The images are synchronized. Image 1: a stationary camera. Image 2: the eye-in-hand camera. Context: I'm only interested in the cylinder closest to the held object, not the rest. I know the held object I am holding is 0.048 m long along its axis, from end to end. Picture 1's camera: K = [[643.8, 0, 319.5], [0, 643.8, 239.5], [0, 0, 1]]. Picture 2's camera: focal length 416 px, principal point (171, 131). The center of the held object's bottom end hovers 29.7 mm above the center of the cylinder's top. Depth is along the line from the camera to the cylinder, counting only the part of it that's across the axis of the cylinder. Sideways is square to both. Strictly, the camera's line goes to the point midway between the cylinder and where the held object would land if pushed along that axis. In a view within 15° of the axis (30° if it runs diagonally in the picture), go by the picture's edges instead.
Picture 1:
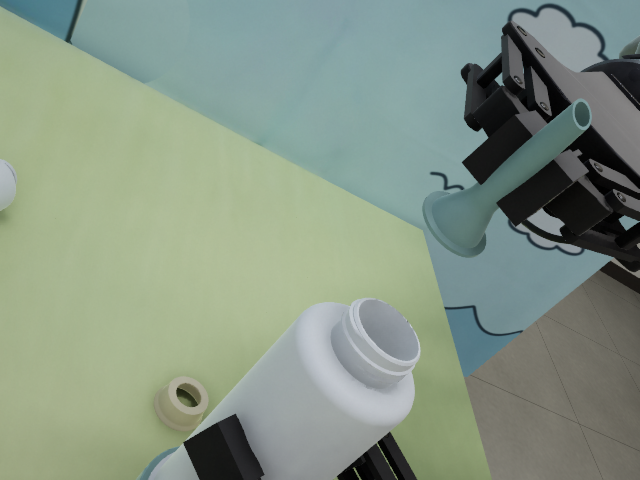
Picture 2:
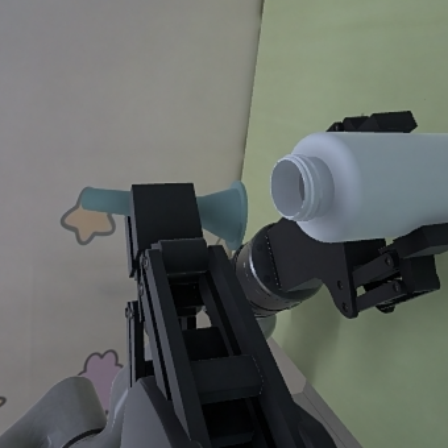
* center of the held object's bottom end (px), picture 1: (453, 224)
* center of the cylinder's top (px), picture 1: (389, 329)
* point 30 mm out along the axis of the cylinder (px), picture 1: (460, 259)
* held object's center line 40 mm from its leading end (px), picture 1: (561, 132)
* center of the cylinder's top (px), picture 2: (286, 187)
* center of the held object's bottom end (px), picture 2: (236, 215)
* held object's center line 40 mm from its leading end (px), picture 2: (109, 201)
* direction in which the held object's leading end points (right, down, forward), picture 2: [0.98, 0.13, 0.13]
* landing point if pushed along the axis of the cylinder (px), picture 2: (314, 211)
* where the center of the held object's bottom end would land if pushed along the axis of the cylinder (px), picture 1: (389, 291)

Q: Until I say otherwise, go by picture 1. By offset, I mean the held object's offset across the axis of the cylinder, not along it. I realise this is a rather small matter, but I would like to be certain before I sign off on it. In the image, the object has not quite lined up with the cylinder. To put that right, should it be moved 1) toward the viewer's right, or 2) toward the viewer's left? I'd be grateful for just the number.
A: 1

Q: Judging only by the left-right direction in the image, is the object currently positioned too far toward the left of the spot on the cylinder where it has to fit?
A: Yes

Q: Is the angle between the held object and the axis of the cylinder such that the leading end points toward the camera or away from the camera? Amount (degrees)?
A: away, 13°

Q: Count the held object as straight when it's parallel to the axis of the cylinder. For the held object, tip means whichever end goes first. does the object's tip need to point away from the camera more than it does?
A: no

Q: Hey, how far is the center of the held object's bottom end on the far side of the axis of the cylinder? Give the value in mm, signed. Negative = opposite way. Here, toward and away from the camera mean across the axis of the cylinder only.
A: 15

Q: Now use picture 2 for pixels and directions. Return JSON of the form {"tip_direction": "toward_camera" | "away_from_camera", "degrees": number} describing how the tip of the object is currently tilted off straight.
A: {"tip_direction": "toward_camera", "degrees": 11}

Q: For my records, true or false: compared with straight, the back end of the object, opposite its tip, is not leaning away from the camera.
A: False
